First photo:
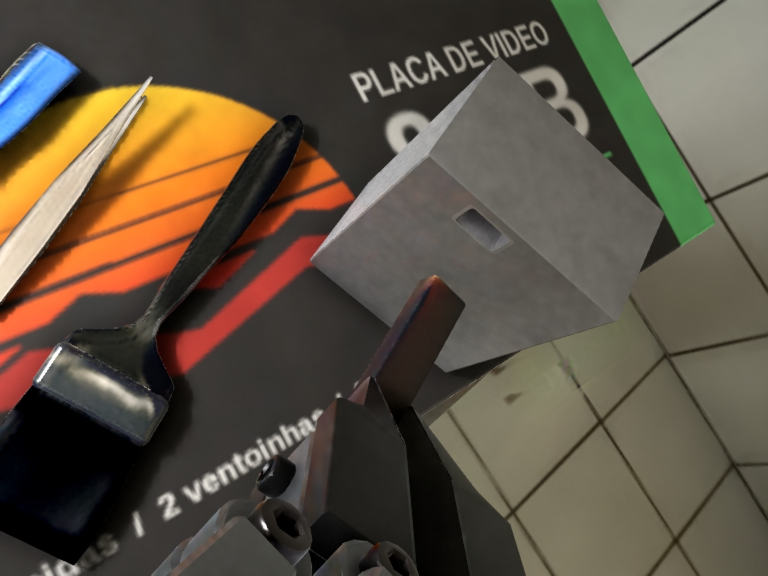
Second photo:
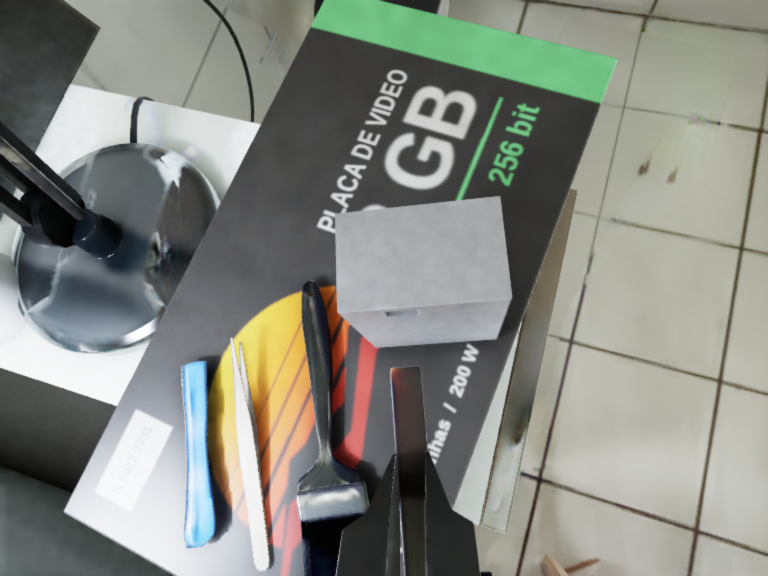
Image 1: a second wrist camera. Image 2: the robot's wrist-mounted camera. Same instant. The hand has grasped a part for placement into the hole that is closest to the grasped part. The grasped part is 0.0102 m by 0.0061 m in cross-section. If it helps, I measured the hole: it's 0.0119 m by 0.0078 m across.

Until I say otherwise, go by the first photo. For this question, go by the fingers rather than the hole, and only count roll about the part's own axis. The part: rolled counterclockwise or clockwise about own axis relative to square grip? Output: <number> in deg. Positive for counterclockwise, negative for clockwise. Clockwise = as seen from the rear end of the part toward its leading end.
-8

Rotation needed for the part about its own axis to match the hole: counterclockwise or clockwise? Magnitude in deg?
counterclockwise, 9°

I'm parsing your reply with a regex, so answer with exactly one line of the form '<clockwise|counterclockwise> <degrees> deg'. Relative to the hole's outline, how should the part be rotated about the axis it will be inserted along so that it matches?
counterclockwise 9 deg

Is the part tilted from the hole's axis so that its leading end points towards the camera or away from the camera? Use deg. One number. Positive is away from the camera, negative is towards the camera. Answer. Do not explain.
0

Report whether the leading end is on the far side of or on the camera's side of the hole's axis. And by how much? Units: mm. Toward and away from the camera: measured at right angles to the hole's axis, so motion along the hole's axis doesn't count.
0 mm

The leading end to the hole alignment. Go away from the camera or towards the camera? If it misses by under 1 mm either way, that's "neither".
neither

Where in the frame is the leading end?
(443, 290)

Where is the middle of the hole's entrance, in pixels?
(482, 230)

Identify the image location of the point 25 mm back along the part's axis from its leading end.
(389, 385)

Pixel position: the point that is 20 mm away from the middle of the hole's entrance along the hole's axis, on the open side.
(442, 295)

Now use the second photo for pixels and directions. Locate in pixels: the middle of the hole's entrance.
(402, 313)

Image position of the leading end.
(404, 367)

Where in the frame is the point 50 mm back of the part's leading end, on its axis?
(417, 529)

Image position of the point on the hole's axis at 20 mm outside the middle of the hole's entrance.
(405, 371)

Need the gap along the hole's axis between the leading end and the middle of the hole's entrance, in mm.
19 mm

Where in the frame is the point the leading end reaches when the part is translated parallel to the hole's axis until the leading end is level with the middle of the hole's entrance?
(401, 313)

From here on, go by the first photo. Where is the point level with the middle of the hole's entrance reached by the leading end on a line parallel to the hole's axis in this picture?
(480, 230)

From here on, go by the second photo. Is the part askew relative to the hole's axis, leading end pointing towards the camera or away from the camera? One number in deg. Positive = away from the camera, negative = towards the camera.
0
